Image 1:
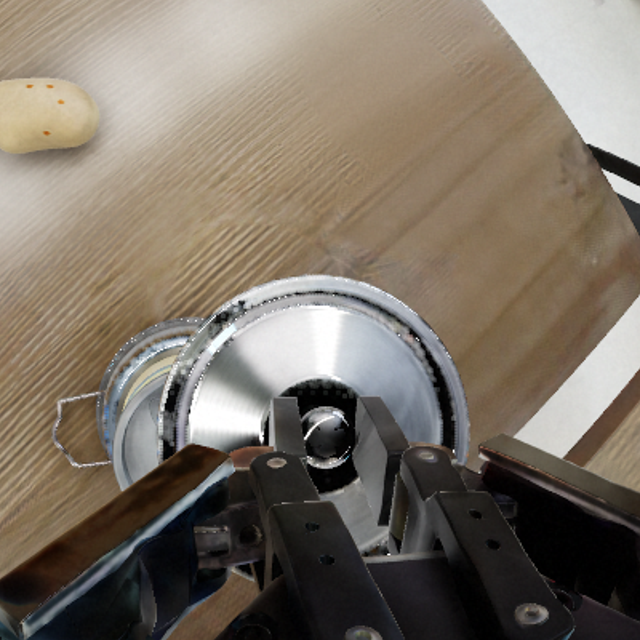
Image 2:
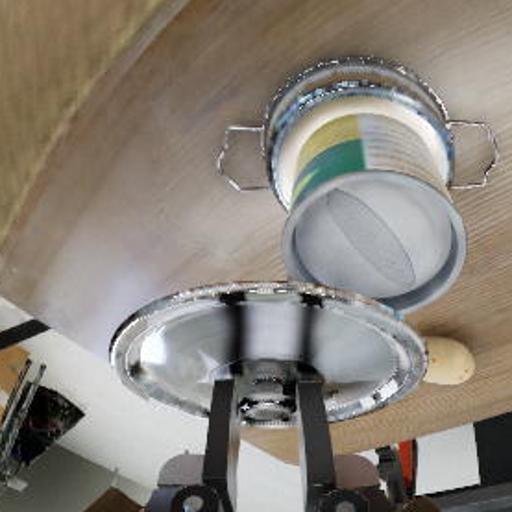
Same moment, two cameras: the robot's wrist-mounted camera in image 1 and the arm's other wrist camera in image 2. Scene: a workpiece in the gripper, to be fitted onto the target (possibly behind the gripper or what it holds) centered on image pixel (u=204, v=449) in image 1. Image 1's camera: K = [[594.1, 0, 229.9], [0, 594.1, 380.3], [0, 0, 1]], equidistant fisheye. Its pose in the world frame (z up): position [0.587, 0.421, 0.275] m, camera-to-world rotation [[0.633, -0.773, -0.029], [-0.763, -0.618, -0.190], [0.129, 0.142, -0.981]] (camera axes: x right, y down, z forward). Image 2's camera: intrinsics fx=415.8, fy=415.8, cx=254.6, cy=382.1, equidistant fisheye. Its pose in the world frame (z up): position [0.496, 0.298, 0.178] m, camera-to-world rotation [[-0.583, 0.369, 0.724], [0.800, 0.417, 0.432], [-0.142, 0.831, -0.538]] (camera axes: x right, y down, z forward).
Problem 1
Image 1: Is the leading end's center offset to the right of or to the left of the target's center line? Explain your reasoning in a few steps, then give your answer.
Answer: Leading end at (318, 435), target at (204, 449)
Gap along the axis ≈ 40.9 mm
Pushed straight on, it lands at (288, 409)
Its miss has a component of 83.6 px right
Scale that way ≈ 2.67 px/mm
Offset = 83.6 / 2.67 = 31.3 mm
Answer: right

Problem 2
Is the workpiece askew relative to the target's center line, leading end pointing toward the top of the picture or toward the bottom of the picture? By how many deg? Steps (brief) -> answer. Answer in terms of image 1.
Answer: Leading end at (318, 435)
10 mm back along its center line: (324, 437)
If it were straight, that would be at (327, 442)
The difference has a component of 5.9 px toward the top of the picture
At about 3.34 px/mm, that's 5.9 / 3.34 = 1.8 mm
Its rear end leans asin(1.8 / 10) = 10° that way, so its leading end points toward the bottom of the picture
Answer: 10 degrees down

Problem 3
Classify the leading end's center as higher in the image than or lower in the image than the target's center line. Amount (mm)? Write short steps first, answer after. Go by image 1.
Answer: Leading end at (318, 435), target at (204, 449)
Gap along the axis ≈ 40.9 mm
Pushed straight on, it lands at (288, 409)
Its miss has a component of 37.3 px toward the top of the picture
Scale that way ≈ 2.63 px/mm
Offset = 37.3 / 2.63 = 14.2 mm
Answer: 14.2 mm higher

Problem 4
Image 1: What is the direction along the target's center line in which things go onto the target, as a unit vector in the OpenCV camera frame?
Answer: [-0.13, -0.14, 0.98]

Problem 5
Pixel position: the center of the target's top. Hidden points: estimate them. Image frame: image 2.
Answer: (370, 259)

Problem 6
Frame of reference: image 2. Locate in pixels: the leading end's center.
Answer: (269, 370)

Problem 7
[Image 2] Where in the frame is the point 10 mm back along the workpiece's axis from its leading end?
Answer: (268, 400)

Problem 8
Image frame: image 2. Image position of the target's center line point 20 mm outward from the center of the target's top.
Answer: (373, 299)

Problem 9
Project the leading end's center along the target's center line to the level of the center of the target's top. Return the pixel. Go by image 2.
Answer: (282, 281)

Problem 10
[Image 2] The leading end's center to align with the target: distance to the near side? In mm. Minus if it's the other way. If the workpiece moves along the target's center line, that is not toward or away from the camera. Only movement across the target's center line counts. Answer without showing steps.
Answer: +13.3
